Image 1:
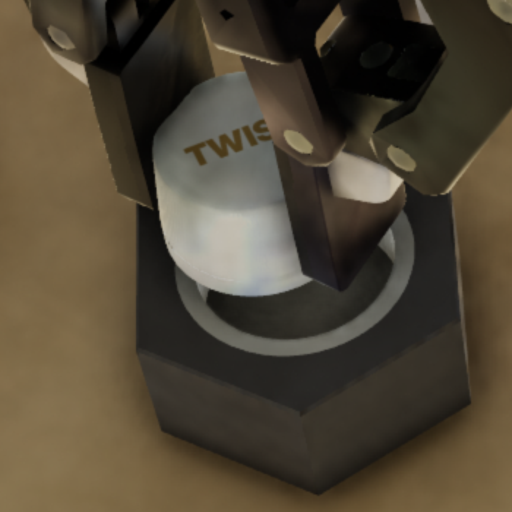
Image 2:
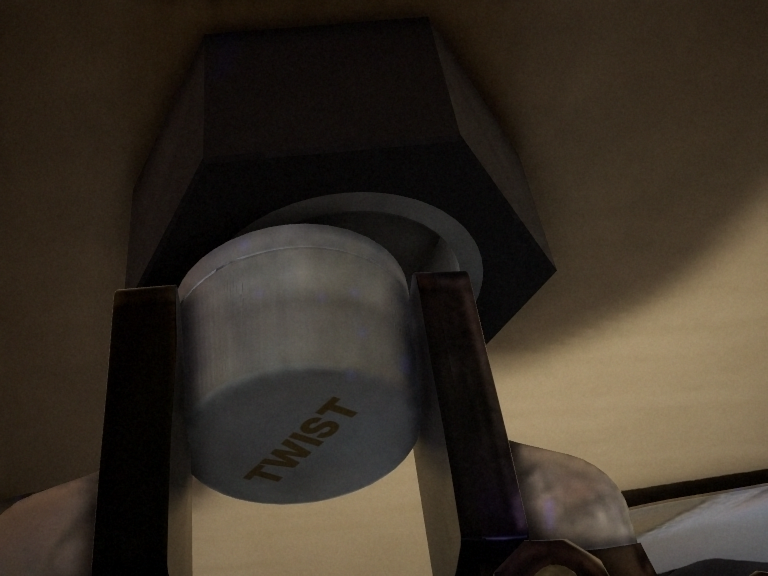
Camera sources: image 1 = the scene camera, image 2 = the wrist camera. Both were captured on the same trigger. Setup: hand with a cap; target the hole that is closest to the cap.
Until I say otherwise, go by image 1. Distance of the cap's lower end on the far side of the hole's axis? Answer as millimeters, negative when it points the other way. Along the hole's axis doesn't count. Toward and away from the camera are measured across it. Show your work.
Image 1: leading end at (259, 219), hole at (294, 256)
Image 2: leading end at (291, 309), hole at (343, 295)
Let g be the gap along the axis, d the offset away from image 1's camera, and s the offset to the right in image 1
s ≈ -4.2 mm
In image 1 it looks 7.2 mm out along the axis: 0.58 g + 0.82 d + 0.01 s = 7.2
In image 2 it looks 1.0 mm out along the axis: 0.76 g - 0.52 d - 0.39 s = 1.0
Solving: g = 3.5 mm, d = 6.4 mm
So: 6.4

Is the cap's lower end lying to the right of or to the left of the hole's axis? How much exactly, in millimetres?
left, 4.2 mm

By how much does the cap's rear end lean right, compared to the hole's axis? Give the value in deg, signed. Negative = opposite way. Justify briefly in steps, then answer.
Leading end at (259, 219)
20 mm back along its center line: (246, 144)
If it were straight, that would be at (243, 147)
The difference has a component of 3.5 px right
At about 6.27 px/mm, that's 3.5 / 6.27 = 0.6 mm
Its rear end leans asin(0.6 / 20) = 2° that way, so its leading end points left
So: 2

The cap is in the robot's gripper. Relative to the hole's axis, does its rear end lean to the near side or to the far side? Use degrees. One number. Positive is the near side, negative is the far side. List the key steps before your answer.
If it were straight, the cap would be seen about 36° from end-on
It's seen about 38° from end-on
Its rear end leans 38 - 36 = 2° to the far side, so its leading end points to the near side
So: -2

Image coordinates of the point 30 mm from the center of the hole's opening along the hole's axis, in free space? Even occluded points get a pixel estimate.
(270, 148)

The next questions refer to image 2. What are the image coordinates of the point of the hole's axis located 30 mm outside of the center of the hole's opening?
(366, 484)

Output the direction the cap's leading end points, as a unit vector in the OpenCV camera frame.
[-0.13, -0.72, 0.68]

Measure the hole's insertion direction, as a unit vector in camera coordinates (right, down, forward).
[-0.12, -0.75, 0.65]

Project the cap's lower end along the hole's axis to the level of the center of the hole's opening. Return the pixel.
(290, 289)

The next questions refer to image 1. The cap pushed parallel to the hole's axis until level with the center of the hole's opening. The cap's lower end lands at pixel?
(262, 232)
